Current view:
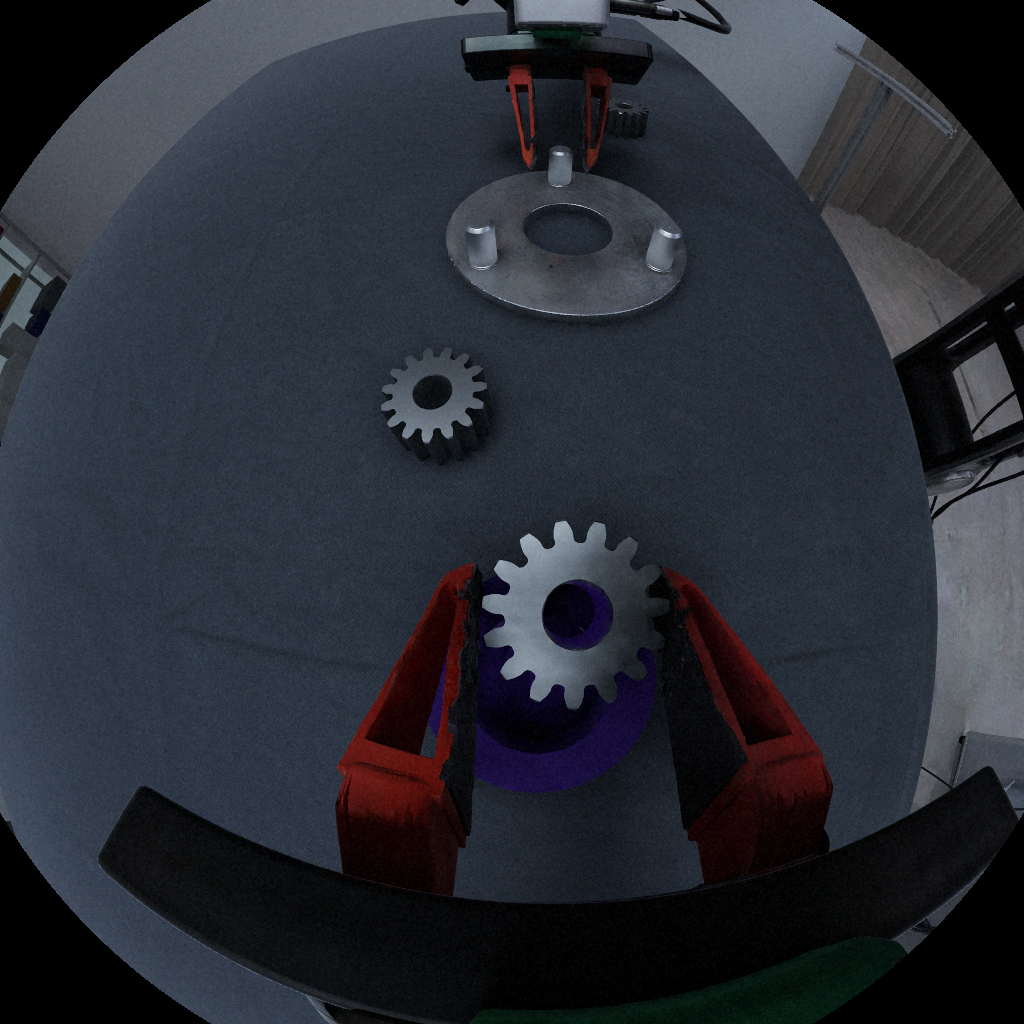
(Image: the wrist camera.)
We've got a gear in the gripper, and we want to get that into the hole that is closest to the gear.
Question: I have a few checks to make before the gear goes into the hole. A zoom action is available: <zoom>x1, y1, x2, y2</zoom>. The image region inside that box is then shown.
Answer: <zoom>360, 360, 800, 800</zoom>
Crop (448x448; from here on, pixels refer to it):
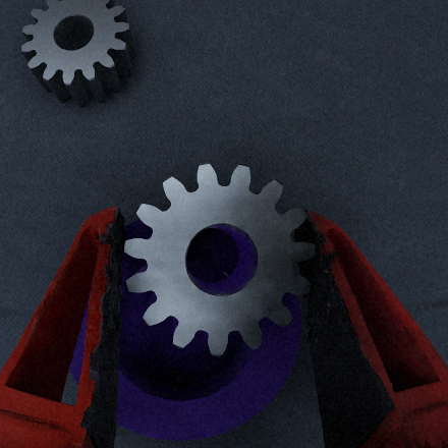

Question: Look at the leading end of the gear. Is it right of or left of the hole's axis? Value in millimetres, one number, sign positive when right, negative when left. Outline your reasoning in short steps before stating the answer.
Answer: Leading end at [211, 255], hole at [182, 333]
Gap along the axis ≈ 6.4 mm
Pushed straight in, it lands at [209, 254]
Its miss has a component of 26.9 px right
Scale that way ≈ 3.49 px/mm
Offset = 26.9 / 3.49 = 7.7 mm
So: 7.7

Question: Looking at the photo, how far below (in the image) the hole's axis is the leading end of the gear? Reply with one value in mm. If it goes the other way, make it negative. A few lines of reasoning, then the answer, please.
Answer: Leading end at [211, 255], hole at [182, 333]
Gap along the axis ≈ 6.4 mm
Pushed straight in, it lands at [209, 254]
Its miss has a component of 78.3 px up in the image
Scale that way ≈ 3.41 px/mm
Offset = 78.3 / 3.41 = 23.0 mm
So: -23.0

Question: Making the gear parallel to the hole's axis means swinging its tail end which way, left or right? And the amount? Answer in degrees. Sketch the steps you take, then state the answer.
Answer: Leading end at [211, 255]
20 mm back along its center line: [219, 258]
If it were straight, that would be at [219, 257]
The difference has a component of 0.9 px left
At about 4.42 px/mm, that's 0.9 / 4.42 = 0.2 mm
Its tail end leans asin(0.2 / 20) = 1° that way, so its leading end points right
So: Right, 1°

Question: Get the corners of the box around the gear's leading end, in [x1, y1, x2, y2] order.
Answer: [133, 179, 285, 330]

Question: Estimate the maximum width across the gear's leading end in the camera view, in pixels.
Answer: 154 px

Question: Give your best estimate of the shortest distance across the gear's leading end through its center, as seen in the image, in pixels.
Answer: 150 px

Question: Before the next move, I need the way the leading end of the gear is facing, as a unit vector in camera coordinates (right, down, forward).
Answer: [0.05, 0.20, 0.98]

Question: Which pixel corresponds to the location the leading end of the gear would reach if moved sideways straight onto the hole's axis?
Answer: [182, 338]

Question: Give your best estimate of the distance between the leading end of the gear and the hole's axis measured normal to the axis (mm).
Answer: 24.2 mm

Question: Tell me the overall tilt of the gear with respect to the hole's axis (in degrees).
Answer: 1°
